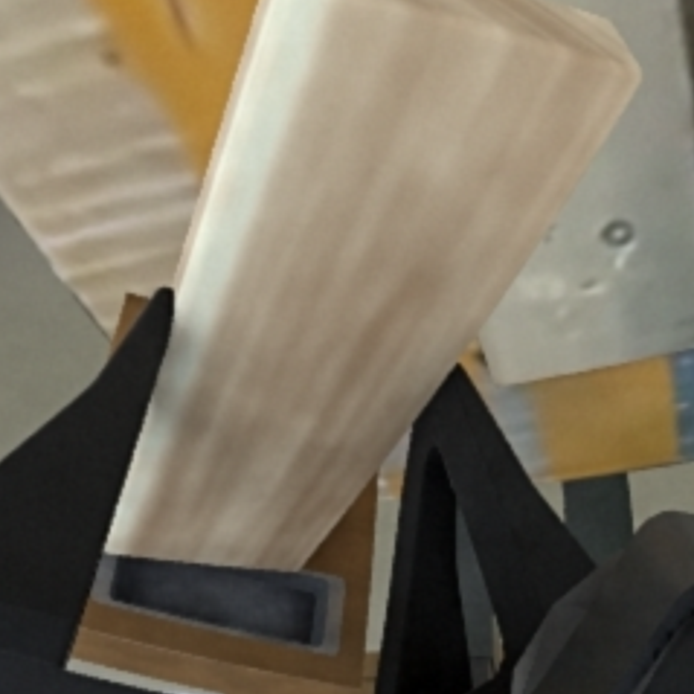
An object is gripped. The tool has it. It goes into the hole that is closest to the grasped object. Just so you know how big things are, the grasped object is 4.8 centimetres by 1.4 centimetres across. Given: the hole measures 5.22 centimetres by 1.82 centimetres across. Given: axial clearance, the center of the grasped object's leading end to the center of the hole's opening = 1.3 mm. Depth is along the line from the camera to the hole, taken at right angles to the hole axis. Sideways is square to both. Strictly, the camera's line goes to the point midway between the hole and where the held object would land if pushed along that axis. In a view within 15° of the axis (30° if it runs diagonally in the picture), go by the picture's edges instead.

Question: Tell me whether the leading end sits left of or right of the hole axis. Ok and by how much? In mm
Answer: 11.0 mm left
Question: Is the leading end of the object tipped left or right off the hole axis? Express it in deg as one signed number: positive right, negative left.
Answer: +1
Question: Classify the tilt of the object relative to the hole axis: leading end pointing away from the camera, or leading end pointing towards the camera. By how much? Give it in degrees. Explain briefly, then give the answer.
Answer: If it were straight, the object would be seen about 26° from end-on
It's seen about 28° from end-on
Its back end leans 28 - 26 = 2° away from the camera, so its leading end points towards the camera
Answer: 2° towards
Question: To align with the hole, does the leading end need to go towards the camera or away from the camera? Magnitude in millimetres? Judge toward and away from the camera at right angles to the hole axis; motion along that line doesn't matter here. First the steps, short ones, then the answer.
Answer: Leading end at [202, 539], hole at [223, 590]
Gap along the axis ≈ 1.3 mm
Pushed straight in, it lands at [201, 541]
Its miss has a component of 29.6 px away from the camera
Scale that way ≈ 3.74 px/mm
Offset = 29.6 / 3.74 = 7.9 mm
Answer: 7.9 mm towards
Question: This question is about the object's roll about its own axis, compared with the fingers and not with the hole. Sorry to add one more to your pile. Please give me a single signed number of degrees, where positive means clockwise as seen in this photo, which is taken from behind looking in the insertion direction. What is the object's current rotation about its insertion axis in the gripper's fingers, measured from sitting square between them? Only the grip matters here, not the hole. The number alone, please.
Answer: -8
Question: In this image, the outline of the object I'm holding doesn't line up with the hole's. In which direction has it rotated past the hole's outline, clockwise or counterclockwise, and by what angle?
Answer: Counterclockwise, 9°.
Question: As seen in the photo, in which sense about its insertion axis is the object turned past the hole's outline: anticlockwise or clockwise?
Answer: anticlockwise
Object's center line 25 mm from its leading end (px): [227, 492]
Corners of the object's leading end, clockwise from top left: [105, 502], [296, 523], [298, 574], [101, 554]
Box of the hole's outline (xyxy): [107, 530, 330, 648]
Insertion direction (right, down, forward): [-0.21, 0.65, 0.73]
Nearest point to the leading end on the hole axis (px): [224, 589]
